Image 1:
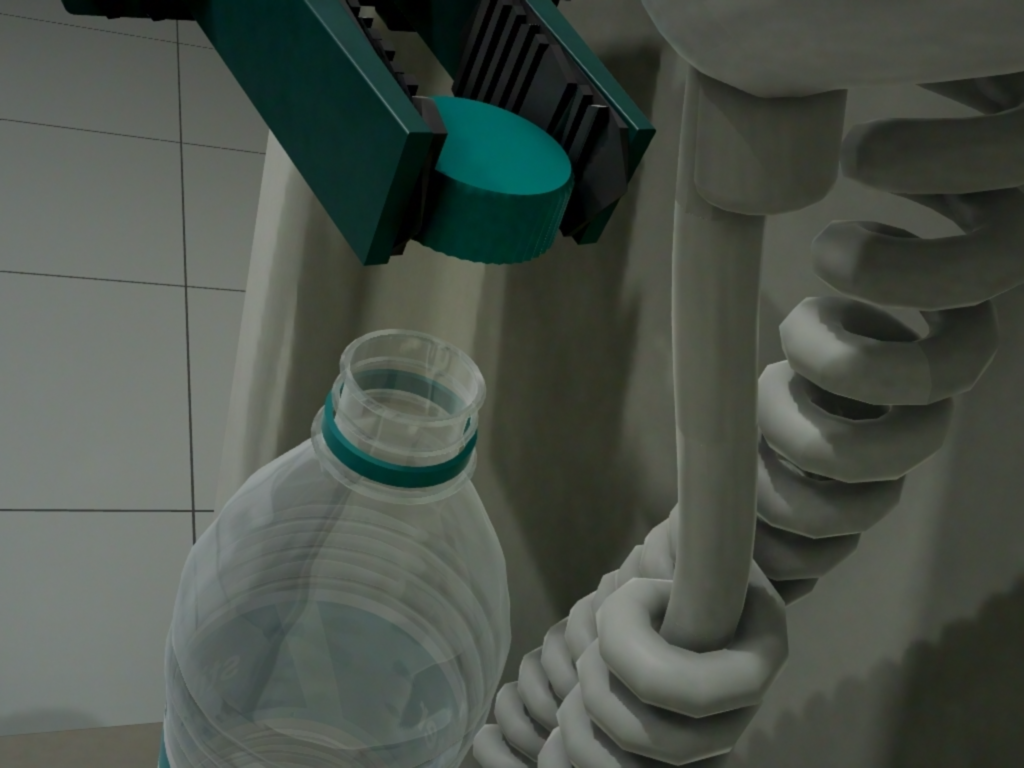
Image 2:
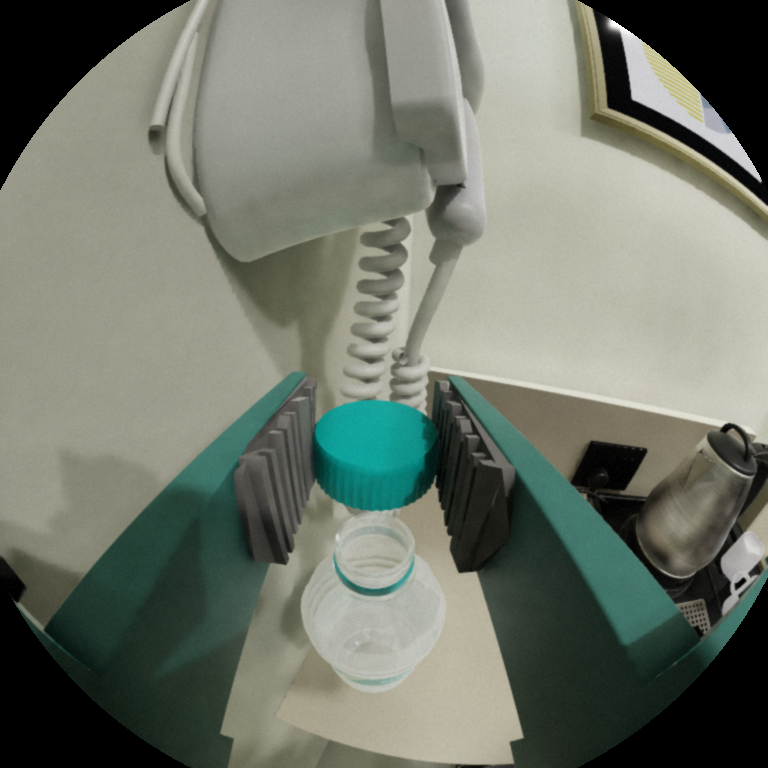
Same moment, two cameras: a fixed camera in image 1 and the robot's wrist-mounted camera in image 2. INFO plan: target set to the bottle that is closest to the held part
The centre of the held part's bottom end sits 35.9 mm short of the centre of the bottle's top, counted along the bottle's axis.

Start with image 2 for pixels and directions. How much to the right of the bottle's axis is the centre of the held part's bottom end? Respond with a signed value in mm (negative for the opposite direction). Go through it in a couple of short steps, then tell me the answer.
Bottom at (375, 466), bottle at (374, 541)
Gap along the axis ≈ 35.9 mm
Pushed straight on, it lands at (374, 539)
Its miss has a component of 0.2 px to the left
Scale that way ≈ 2.92 px/mm
Offset = 0.2 / 2.92 = 0.1 mm
So: -0.1
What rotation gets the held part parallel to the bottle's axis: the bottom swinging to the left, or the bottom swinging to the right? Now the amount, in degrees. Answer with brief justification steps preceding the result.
Bottom at (375, 466)
10 mm back along its center line: (375, 434)
If it were straight, that would be at (375, 436)
The difference has a component of 0.4 px to the right
At about 4.11 px/mm, that's 0.4 / 4.11 = 0.1 mm
Its tail end leans asin(0.1 / 10) = 1° that way, so its bottom points to the left
So: Right, 1 deg
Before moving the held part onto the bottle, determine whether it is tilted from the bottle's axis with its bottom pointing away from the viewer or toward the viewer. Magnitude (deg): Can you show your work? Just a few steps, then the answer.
If it were straight, the held part would be seen about 47° from end-on
It's seen about 50° from end-on
Its tail end leans 50 - 47 = 3° away from the viewer, so its bottom points toward the viewer
So: Toward, 3 deg
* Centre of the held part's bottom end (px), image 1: (464, 206)
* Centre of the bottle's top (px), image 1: (415, 372)
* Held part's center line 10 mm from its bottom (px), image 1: (480, 153)
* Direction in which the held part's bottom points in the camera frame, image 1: [-0.29, 0.73, 0.61]
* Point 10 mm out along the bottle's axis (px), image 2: (374, 525)
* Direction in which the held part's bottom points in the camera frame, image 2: [-0.04, 0.91, 0.41]
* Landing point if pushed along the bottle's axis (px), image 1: (417, 374)
